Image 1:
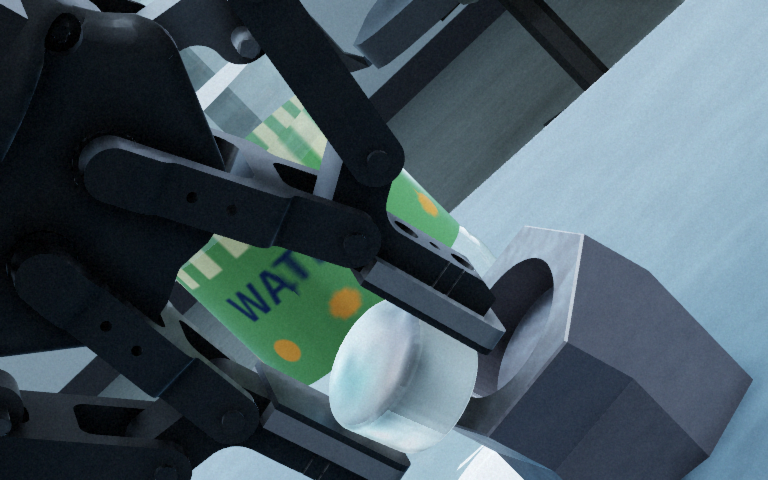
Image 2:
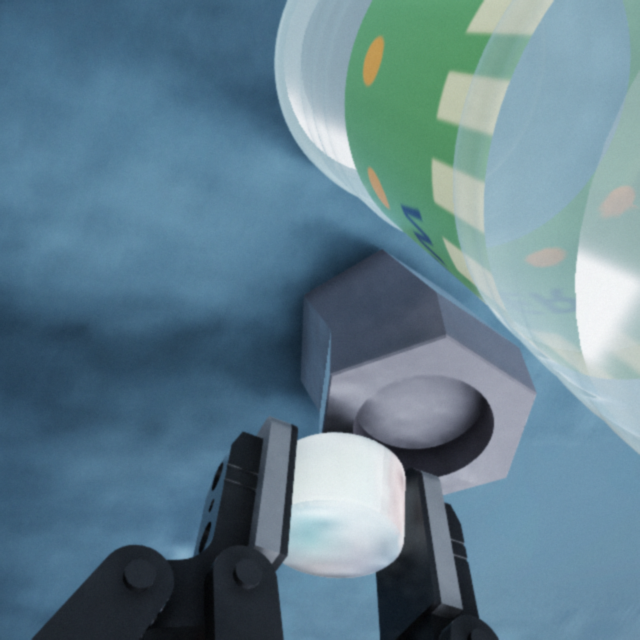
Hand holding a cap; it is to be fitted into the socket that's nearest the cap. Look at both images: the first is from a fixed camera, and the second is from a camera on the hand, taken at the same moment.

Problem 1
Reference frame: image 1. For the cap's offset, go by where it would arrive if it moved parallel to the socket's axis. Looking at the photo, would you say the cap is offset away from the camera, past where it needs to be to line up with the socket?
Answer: No

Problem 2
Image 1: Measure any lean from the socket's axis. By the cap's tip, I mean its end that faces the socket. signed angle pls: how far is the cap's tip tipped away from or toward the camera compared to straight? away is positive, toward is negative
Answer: +8°

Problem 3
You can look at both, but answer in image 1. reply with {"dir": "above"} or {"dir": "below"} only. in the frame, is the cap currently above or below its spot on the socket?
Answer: {"dir": "below"}

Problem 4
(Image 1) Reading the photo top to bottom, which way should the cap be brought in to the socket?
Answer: Toward the top
